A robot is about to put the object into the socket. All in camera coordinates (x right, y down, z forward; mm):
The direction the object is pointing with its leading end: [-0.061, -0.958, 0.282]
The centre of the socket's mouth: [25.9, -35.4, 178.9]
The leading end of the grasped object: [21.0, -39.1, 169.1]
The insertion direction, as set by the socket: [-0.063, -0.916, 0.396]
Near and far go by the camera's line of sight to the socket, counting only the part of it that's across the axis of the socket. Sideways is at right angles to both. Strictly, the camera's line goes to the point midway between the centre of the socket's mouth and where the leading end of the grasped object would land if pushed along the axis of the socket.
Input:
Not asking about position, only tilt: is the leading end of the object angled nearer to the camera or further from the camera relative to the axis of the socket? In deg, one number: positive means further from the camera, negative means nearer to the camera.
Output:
-7
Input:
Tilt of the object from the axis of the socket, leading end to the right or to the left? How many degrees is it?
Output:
1 deg right
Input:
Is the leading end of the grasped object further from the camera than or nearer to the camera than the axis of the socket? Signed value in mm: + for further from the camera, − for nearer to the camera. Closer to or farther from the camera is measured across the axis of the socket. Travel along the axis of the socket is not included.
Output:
-11
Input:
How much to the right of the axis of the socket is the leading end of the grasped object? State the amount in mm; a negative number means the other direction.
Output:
-3
